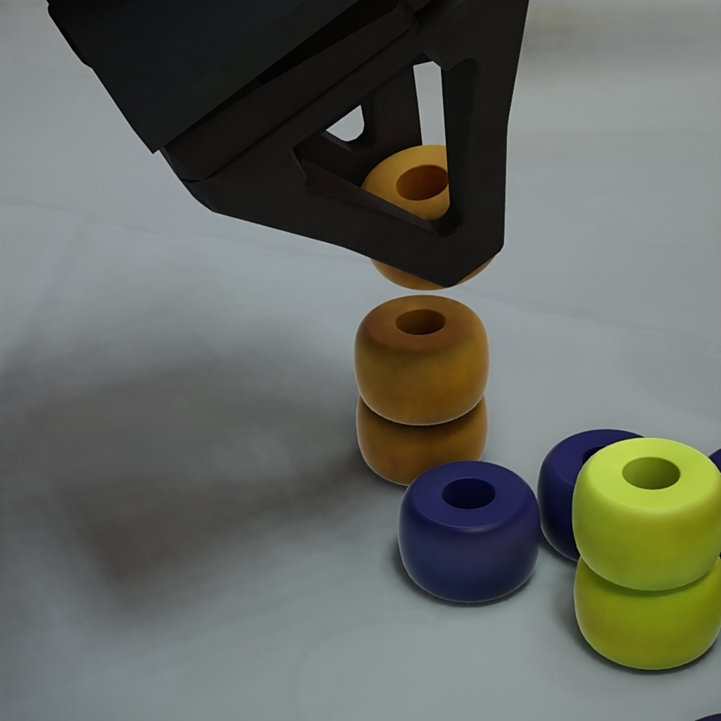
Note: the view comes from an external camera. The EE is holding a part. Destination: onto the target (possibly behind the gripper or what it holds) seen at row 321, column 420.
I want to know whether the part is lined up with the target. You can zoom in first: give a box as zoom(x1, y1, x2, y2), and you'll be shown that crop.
zoom(320, 160, 610, 450)
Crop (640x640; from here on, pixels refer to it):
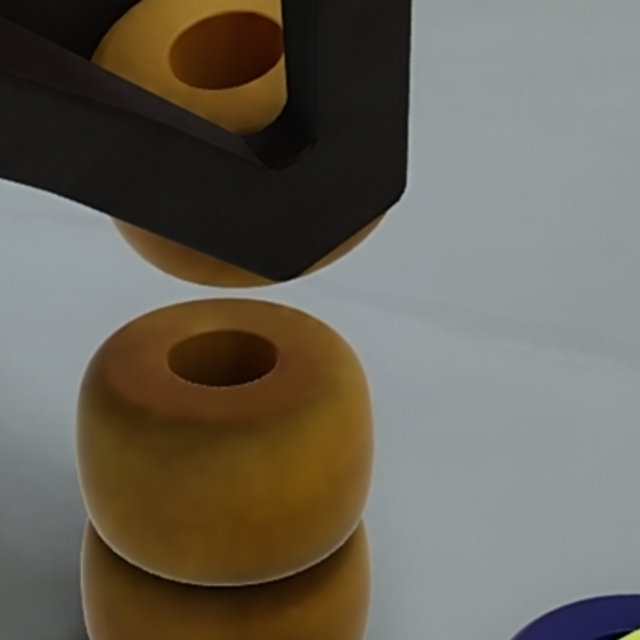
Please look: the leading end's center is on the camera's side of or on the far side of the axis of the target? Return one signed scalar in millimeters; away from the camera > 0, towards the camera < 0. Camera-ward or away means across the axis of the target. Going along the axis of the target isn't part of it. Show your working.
Leading end at [261, 201], target at [222, 356]
Gap along the axis ≈ 18.6 mm
Pushed straight on, it lands at [266, 375]
Its miss has a component of 20.4 px towards the camera
Scale that way ≈ 5.42 px/mm
Offset = 20.4 / 5.42 = 3.8 mm
So: -3.8
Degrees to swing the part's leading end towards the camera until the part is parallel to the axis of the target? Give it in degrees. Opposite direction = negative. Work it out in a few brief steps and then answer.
If it were straight, the part would be seen about 61° from end-on
It's seen about 49° from end-on
Its upper end leans 61 - 49 = 12° towards the camera, so its leading end points away from the camera
So: 12
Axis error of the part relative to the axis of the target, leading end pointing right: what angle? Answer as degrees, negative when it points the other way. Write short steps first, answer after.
Leading end at [261, 201]
10 mm back along its center line: [242, 120]
If it were straight, that would be at [259, 104]
The difference has a component of 16.8 px left
At about 11.06 px/mm, that's 16.8 / 11.06 = 1.5 mm
Its upper end leans asin(1.5 / 10) = 9° that way, so its leading end points right
So: 9
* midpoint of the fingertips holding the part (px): [253, 149]
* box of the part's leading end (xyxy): [124, 108, 400, 299]
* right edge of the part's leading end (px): [401, 181]
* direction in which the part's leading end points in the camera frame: [0.20, 0.70, 0.69]
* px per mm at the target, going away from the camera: 5.4
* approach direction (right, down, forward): [0.05, 0.85, 0.53]
